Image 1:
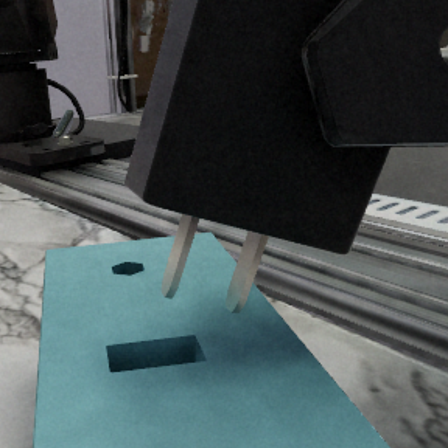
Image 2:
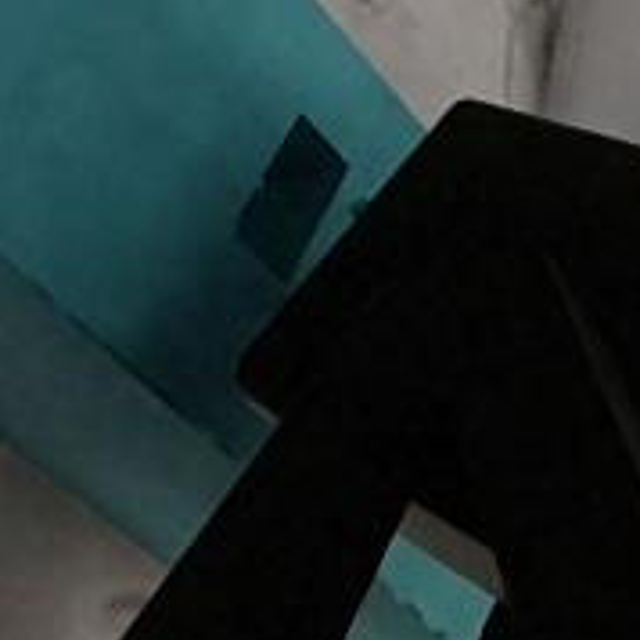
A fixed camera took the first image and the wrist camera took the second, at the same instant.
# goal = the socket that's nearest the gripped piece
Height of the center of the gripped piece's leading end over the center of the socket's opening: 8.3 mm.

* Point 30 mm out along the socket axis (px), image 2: [505, 160]
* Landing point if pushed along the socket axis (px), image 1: [199, 342]
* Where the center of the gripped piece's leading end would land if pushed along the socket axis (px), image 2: [267, 269]
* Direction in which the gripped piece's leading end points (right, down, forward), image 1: [-0.26, 0.93, 0.26]

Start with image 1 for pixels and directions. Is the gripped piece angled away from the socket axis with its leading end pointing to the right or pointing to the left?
Left

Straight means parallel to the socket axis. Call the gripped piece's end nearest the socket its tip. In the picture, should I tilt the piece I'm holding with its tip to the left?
No
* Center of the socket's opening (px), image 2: [293, 196]
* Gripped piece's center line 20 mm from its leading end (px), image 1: [234, 195]

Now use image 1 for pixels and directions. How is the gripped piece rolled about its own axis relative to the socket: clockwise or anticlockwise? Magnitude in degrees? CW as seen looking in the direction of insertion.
Anticlockwise, 1 deg
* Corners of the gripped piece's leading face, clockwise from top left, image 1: [159, 290], [230, 306], [240, 316], [165, 299]
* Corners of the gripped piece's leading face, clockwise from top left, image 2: [351, 194], [377, 226], [291, 330], [261, 299]
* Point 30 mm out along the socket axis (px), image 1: [145, 192]

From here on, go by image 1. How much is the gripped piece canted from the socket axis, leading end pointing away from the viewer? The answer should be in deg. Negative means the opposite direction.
-11
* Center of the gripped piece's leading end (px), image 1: [199, 303]

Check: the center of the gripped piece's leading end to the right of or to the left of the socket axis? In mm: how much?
Right, 8.4 mm

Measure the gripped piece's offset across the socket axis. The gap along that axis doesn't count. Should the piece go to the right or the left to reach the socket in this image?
The left
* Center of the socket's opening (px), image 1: [154, 352]
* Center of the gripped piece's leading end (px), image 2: [321, 262]

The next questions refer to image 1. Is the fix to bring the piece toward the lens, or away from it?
Toward the lens, 3.1 mm.
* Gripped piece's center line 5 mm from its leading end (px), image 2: [349, 275]

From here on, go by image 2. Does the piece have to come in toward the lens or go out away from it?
out

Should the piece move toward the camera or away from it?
away
